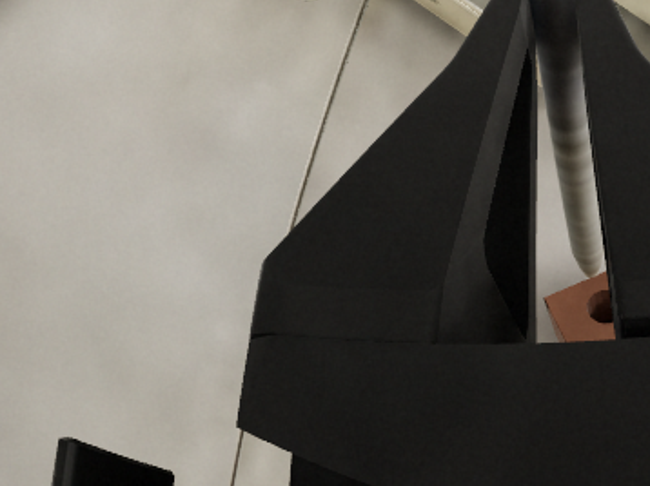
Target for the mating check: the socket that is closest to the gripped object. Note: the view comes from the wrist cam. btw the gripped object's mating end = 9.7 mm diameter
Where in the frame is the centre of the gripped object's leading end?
(591, 270)
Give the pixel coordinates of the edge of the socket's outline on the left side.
(586, 309)
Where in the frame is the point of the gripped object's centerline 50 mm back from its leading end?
(579, 187)
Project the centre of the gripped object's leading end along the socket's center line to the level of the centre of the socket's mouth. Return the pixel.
(596, 303)
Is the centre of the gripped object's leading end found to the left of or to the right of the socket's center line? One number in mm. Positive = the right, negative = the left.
-3.1
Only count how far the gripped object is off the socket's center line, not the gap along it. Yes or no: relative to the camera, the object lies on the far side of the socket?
Yes
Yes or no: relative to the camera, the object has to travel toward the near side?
Yes
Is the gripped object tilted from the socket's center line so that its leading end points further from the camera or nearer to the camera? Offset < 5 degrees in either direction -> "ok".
ok
